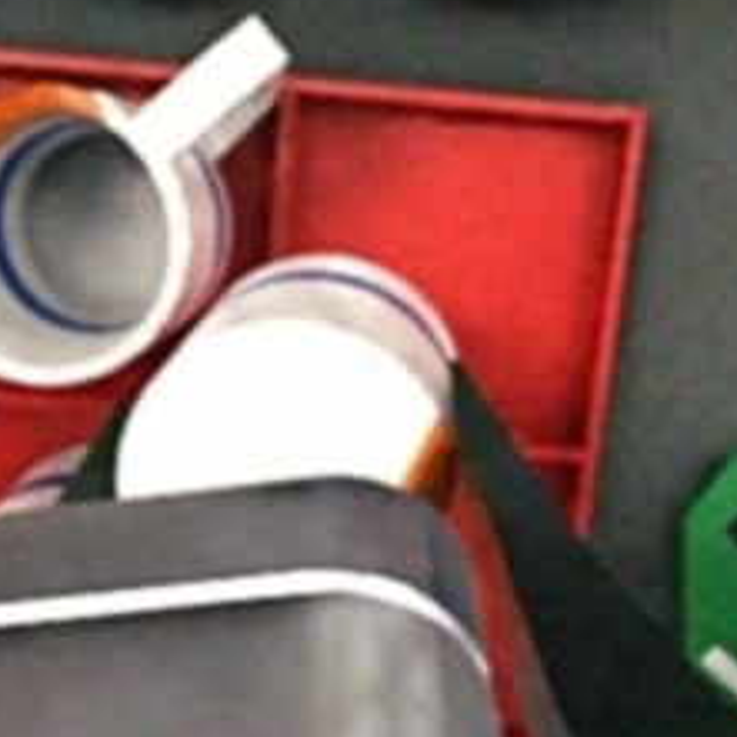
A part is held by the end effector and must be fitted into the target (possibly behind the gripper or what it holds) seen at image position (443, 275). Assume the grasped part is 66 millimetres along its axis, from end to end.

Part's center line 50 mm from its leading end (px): [297, 460]
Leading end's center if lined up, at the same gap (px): [451, 300]
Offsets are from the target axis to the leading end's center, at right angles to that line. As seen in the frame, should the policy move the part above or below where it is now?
Above
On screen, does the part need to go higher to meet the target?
Yes
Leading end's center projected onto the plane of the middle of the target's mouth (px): [339, 351]
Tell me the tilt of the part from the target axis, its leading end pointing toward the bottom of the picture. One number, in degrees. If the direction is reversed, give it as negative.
+0.6
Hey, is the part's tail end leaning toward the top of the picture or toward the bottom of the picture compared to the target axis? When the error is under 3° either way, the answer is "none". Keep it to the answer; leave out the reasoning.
none
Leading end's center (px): [323, 393]
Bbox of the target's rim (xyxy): [267, 90, 632, 451]
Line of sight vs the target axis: 5.6°
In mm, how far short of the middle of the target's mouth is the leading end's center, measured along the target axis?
Unclear when looking along the axis: roughly 38 to 64 mm. A look from the side would settle it.
